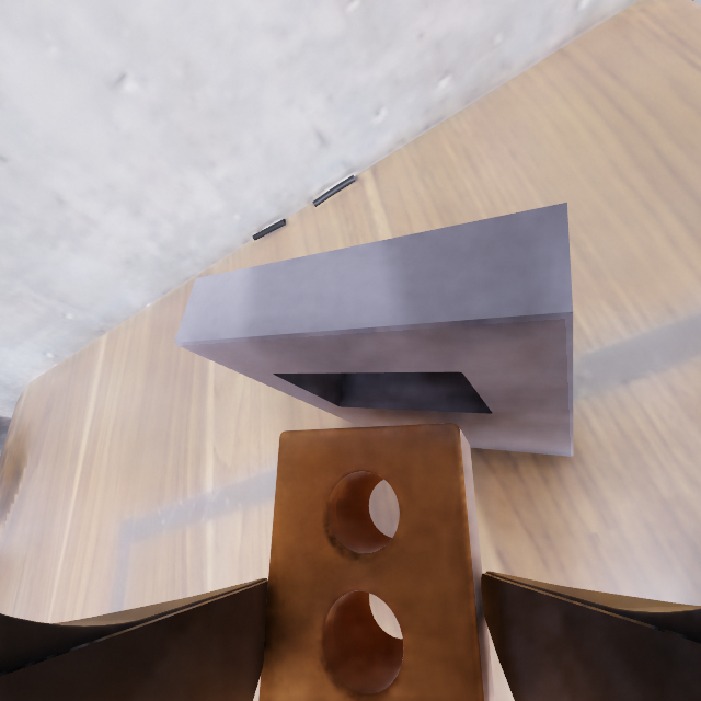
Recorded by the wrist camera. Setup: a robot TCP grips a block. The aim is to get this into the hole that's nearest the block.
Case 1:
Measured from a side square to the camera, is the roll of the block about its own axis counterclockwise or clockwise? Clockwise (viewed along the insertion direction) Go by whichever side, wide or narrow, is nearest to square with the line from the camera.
counterclockwise
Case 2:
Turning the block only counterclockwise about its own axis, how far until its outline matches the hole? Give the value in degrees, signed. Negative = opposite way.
+8
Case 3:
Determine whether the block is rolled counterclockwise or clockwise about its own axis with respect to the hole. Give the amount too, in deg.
8 degrees clockwise
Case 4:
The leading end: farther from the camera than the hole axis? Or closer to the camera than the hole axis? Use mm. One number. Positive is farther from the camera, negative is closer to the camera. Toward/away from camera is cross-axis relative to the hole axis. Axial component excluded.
+17.1
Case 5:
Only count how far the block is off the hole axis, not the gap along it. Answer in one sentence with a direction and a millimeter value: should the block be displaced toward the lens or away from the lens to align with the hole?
It should be displaced 17.1 mm toward the lens.
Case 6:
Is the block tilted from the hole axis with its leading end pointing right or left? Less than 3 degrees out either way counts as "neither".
left
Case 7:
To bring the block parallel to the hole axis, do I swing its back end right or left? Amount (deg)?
8 degrees left
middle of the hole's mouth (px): [384, 394]
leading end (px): [380, 435]
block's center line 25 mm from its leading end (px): [381, 518]
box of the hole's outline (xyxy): [271, 371, 493, 413]
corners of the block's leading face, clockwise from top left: [279, 430], [458, 421], [469, 440], [329, 444]
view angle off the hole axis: 76 degrees
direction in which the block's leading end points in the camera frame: [0.01, -0.94, 0.35]
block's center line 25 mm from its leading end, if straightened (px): [370, 517]
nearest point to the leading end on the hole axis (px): [380, 427]
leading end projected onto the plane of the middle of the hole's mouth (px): [384, 406]
